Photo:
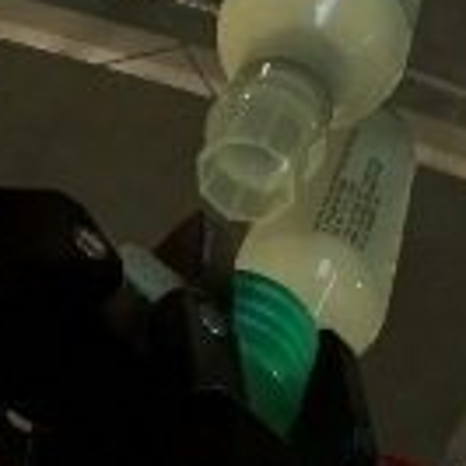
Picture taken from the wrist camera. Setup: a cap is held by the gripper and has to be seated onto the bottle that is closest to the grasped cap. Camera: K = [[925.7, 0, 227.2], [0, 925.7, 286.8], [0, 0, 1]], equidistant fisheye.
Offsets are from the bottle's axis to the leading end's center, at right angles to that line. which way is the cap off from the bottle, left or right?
right
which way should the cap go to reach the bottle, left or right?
left
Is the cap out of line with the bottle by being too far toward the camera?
No
